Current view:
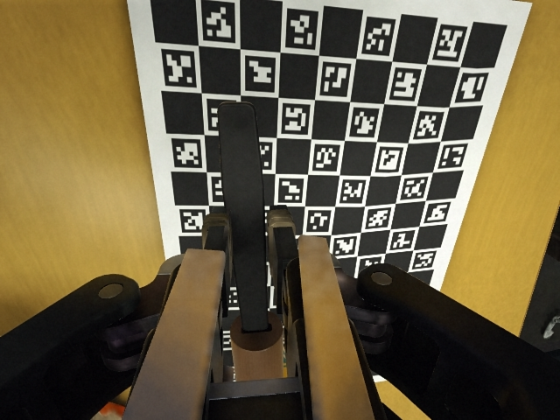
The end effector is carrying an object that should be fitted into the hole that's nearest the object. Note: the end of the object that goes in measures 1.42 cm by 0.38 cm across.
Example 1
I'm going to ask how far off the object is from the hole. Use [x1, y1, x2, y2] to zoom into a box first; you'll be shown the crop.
[190, 240, 320, 370]
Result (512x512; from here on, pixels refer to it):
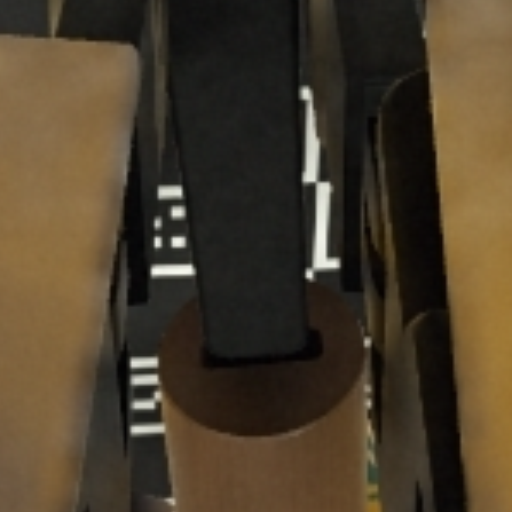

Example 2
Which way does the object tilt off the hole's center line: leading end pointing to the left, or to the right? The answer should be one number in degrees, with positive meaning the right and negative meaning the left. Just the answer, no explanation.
+1
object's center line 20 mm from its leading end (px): [248, 224]
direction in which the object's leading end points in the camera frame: [0.02, 0.89, 0.46]
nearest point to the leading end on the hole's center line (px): [260, 330]

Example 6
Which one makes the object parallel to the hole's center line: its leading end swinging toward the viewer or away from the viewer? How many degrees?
1° away
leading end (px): [258, 348]
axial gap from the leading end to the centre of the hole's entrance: 3.1 mm
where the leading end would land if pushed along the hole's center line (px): [260, 366]

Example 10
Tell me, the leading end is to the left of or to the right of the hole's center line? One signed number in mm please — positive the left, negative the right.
+0.4
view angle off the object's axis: 42°

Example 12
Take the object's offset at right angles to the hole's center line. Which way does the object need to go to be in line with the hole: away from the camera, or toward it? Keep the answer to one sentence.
It needs to go away from the camera.

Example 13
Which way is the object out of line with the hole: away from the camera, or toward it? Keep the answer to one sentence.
It is out of line toward the camera.
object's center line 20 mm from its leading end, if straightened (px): [250, 225]

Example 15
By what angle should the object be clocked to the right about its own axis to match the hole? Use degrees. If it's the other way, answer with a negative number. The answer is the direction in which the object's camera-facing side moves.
0
